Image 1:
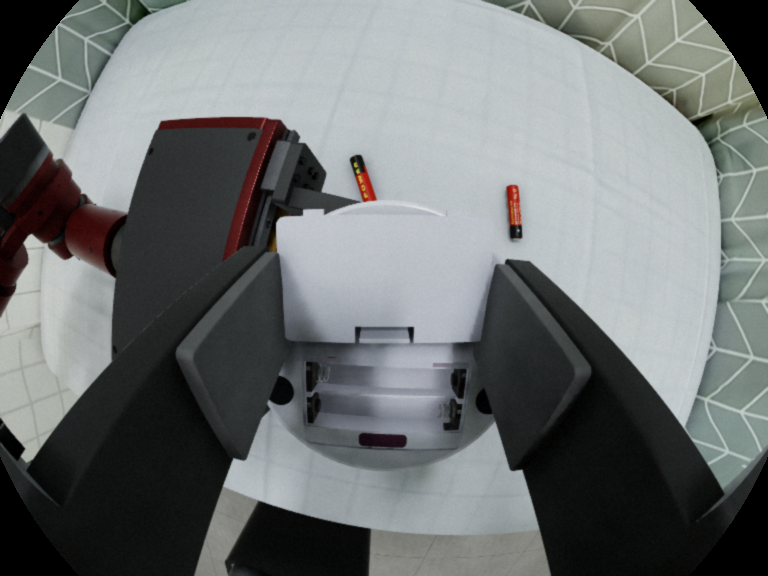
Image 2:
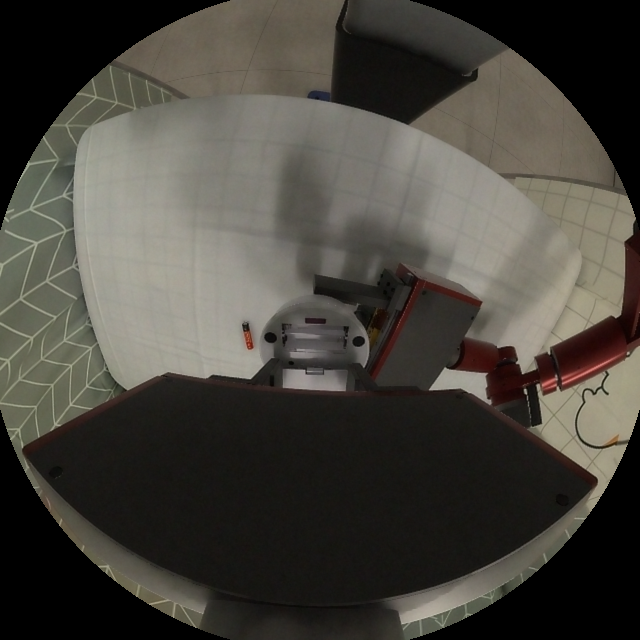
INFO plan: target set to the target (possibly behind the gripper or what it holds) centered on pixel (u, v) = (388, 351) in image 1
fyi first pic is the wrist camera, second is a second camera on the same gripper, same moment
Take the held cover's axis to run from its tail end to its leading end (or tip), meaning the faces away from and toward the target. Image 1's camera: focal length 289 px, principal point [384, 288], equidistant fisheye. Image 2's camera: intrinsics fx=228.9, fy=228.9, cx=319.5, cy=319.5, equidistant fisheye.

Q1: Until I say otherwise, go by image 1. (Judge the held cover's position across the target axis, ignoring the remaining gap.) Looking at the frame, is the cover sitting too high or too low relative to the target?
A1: Too high
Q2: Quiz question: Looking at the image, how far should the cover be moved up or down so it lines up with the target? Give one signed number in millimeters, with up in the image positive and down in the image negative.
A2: -9 mm
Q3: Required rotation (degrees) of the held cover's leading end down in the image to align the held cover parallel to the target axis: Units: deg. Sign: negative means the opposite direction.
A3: 12.4
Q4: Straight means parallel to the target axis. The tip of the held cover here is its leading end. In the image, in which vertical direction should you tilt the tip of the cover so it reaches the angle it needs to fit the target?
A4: Down
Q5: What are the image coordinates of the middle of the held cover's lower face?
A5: [384, 321]
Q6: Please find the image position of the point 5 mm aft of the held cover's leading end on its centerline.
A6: [384, 328]
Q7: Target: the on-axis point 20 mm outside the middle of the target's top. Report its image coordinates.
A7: [389, 374]
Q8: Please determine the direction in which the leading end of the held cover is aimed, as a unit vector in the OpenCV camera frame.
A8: [-0.01, -0.25, 0.97]
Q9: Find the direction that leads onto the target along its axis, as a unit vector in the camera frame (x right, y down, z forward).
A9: [0.00, -0.03, 1.00]
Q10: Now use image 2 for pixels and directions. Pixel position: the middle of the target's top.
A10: [313, 355]
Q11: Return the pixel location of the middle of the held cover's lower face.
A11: [315, 368]
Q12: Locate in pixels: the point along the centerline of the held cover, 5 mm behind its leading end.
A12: [314, 372]
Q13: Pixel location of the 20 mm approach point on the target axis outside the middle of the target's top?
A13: [312, 373]
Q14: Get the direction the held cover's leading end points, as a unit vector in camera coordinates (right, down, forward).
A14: [0.02, -0.31, 0.95]
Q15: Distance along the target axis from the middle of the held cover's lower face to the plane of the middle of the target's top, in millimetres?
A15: 5 mm
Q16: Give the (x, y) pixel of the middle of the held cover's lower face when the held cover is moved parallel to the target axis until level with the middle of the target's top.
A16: [315, 364]
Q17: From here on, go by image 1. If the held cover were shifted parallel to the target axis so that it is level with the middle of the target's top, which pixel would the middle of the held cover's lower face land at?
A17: [384, 318]
